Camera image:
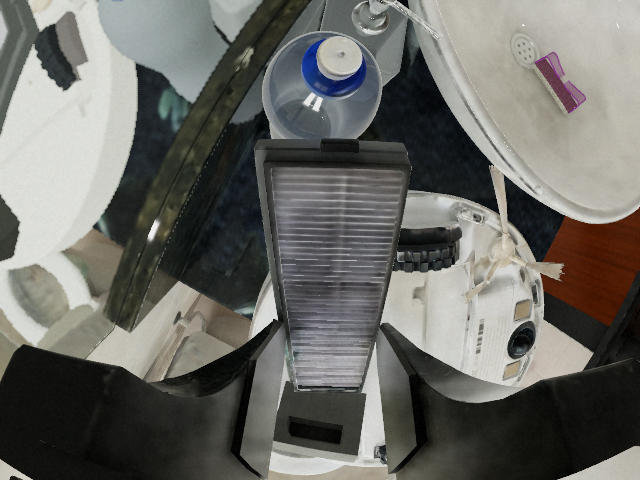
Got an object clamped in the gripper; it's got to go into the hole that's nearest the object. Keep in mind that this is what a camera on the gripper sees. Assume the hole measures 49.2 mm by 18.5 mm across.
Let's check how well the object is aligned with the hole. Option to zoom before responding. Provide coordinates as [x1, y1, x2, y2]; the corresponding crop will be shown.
[140, 90, 530, 480]
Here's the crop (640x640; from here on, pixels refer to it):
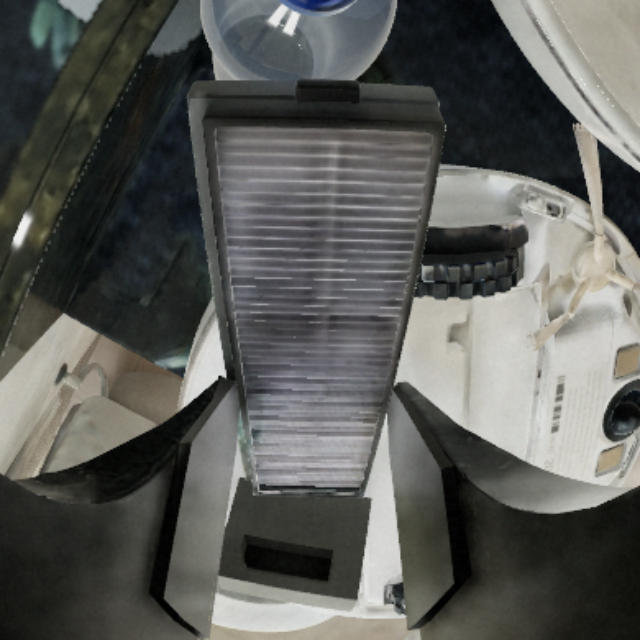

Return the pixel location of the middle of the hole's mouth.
(285, 558)

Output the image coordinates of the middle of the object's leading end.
(303, 483)

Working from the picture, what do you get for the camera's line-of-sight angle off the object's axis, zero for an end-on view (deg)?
24

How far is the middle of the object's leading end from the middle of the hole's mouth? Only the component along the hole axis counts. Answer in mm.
Can't tell exactly from this far: about 96 to 128 mm. A closer look would settle it.

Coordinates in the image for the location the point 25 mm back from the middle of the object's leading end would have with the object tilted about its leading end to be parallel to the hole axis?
(304, 454)

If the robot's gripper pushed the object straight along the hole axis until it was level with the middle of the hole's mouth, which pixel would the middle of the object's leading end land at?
(303, 553)

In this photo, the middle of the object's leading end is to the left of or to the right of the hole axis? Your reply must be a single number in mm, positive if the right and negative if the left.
9.8

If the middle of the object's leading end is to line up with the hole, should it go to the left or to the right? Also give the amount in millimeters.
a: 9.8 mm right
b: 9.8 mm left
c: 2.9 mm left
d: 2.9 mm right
b

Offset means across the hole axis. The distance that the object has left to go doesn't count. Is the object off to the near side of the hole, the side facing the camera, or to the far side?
far

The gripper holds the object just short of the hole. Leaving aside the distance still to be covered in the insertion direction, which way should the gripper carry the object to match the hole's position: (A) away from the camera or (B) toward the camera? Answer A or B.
B

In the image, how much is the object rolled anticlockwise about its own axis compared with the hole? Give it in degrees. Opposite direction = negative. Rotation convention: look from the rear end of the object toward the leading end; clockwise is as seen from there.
9

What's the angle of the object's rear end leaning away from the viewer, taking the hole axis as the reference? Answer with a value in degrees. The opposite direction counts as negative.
1

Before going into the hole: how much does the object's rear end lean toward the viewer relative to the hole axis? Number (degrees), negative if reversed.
-1
